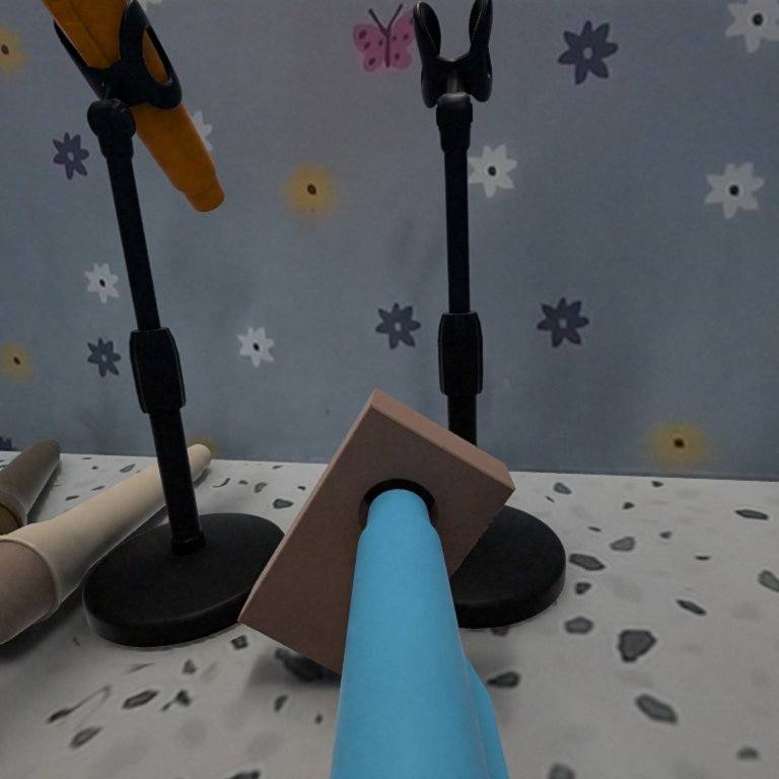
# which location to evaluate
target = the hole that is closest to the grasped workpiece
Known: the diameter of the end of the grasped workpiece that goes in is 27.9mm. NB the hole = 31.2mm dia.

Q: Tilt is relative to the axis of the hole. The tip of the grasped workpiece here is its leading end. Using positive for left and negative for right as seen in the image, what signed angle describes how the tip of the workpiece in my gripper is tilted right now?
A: 4°

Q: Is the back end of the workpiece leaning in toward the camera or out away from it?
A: away

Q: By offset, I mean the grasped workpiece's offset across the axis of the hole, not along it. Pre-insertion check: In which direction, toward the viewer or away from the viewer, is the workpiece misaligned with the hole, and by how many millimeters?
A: Toward the viewer, 1.7 mm

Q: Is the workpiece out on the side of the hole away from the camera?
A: No

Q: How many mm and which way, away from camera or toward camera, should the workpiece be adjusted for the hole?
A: 1.7 mm away from the camera.
